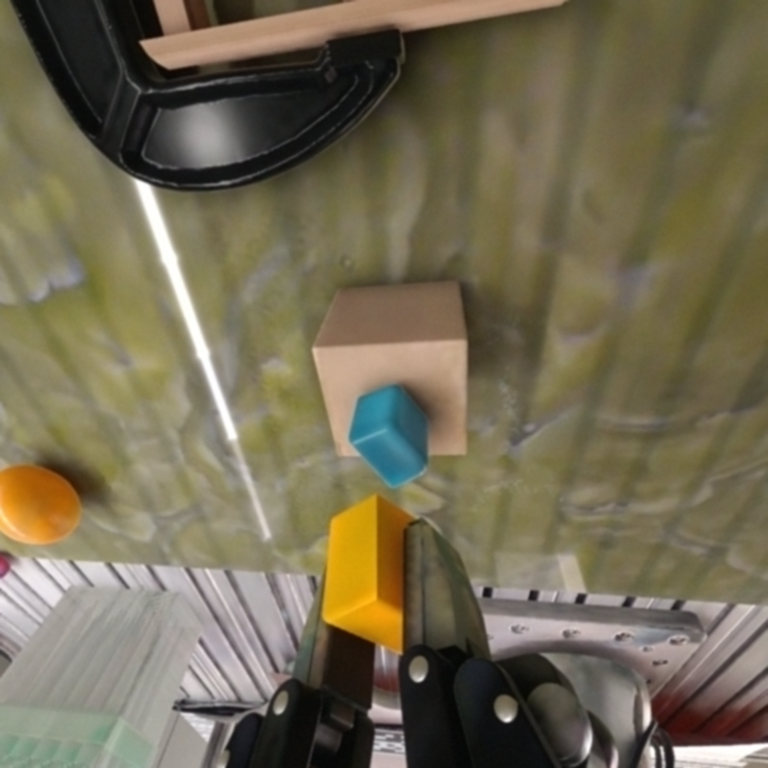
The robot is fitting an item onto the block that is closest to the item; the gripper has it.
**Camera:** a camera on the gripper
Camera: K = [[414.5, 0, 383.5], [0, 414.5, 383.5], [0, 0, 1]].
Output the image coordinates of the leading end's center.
(388, 525)

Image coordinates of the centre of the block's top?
(391, 460)

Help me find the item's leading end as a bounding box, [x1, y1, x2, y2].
[330, 489, 444, 555]

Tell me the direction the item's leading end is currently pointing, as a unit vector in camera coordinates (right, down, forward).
[-0.02, -0.62, 0.78]

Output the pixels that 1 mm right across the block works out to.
2.7

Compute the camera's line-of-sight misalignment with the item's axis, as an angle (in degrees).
57°

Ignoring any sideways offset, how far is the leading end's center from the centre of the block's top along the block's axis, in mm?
28 mm

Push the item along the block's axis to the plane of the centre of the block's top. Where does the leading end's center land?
(394, 462)

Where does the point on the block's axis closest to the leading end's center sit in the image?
(384, 523)

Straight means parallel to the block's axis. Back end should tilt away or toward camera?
toward

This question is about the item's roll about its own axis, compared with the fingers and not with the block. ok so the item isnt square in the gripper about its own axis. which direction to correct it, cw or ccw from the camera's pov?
cw

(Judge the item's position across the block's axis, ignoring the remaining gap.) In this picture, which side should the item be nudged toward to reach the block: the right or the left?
It should be nudged toward the left.

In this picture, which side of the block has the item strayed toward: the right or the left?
It has strayed toward the right.

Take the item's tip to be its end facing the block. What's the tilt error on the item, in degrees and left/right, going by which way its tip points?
6° left

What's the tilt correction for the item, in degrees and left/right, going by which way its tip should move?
6° right
